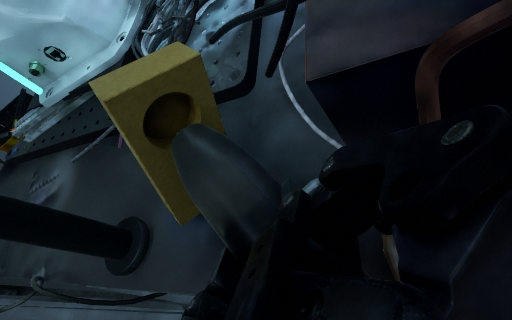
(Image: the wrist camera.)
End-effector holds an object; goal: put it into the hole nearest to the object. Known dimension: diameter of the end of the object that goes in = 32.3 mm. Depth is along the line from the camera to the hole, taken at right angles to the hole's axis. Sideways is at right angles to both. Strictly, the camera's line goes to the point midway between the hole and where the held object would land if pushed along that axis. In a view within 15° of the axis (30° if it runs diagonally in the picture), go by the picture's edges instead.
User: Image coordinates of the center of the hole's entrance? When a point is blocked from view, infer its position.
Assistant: (173, 121)

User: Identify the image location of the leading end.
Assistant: (189, 139)

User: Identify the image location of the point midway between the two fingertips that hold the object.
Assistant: (270, 227)

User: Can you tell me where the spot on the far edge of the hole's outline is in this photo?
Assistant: (191, 138)

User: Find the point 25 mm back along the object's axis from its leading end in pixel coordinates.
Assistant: (214, 168)

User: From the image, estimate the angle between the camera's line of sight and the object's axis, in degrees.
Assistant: 53

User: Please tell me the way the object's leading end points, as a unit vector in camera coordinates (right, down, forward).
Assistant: [-0.63, -0.65, 0.44]

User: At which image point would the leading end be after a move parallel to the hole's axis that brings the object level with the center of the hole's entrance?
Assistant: (180, 131)

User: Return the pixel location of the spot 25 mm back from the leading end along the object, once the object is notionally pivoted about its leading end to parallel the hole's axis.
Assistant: (211, 160)

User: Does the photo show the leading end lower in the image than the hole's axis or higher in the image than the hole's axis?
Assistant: Lower

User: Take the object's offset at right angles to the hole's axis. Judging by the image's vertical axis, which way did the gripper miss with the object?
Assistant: Down

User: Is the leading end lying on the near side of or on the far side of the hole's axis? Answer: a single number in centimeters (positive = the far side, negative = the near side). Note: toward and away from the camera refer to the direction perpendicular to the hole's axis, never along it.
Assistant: 0.8

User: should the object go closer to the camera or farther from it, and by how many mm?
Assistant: closer to the camera, 8 mm

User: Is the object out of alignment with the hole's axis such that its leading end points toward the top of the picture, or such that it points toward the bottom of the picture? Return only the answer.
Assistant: Up

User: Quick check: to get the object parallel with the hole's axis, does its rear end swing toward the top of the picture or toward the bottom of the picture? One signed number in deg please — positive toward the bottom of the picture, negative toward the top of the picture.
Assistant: -5

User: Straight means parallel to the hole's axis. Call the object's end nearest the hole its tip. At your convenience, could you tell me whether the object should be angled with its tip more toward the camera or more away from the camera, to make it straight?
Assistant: Away

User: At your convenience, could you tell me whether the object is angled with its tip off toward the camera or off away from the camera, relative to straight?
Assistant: Toward
